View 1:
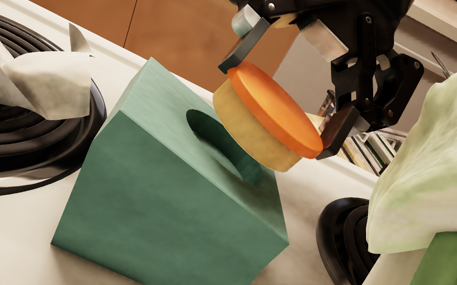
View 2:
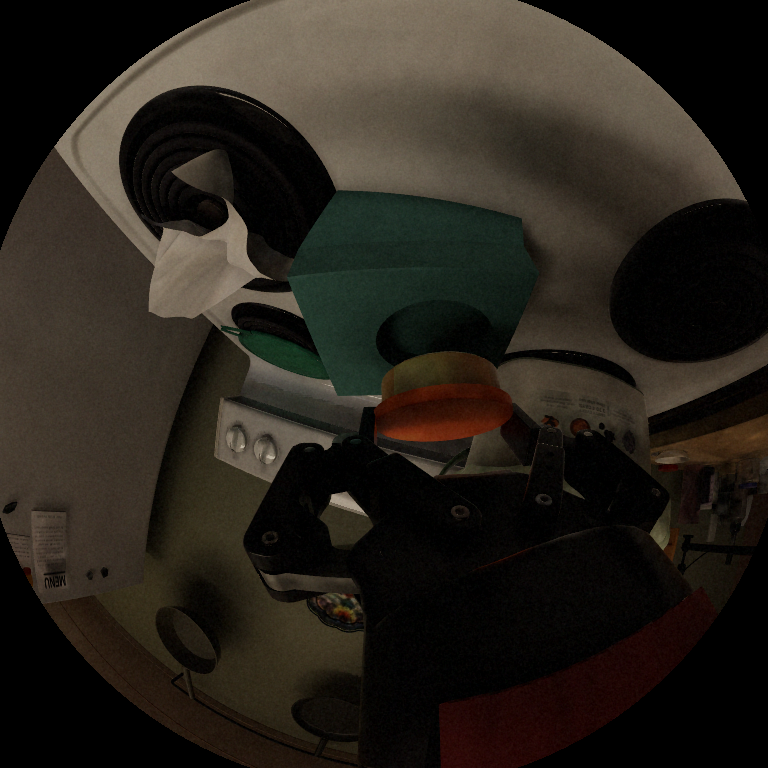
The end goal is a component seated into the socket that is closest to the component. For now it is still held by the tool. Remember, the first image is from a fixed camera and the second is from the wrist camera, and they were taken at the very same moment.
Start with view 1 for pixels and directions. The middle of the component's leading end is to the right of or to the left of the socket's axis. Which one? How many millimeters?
Right, 4 mm
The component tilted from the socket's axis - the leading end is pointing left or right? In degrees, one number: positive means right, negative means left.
-3
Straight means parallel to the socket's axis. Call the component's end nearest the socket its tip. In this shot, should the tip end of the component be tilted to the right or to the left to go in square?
It should be tilted to the right.
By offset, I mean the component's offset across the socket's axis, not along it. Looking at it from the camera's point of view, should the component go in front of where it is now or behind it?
behind
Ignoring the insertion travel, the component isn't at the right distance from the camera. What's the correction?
Move it farther from the camera.
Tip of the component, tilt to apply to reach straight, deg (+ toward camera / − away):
4°
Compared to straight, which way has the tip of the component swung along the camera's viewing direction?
Away from the camera
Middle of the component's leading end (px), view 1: (250, 132)
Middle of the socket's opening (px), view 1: (226, 146)
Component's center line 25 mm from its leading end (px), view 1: (278, 106)
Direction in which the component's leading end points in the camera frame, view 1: [-0.68, 0.65, 0.34]
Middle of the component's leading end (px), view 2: (439, 380)
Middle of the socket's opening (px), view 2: (435, 343)
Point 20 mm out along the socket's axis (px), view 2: (438, 371)
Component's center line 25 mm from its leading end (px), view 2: (443, 420)
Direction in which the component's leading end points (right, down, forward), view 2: [-0.01, -0.90, 0.43]
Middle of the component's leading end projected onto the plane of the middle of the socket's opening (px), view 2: (436, 352)
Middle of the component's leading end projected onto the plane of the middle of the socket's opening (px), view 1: (228, 154)
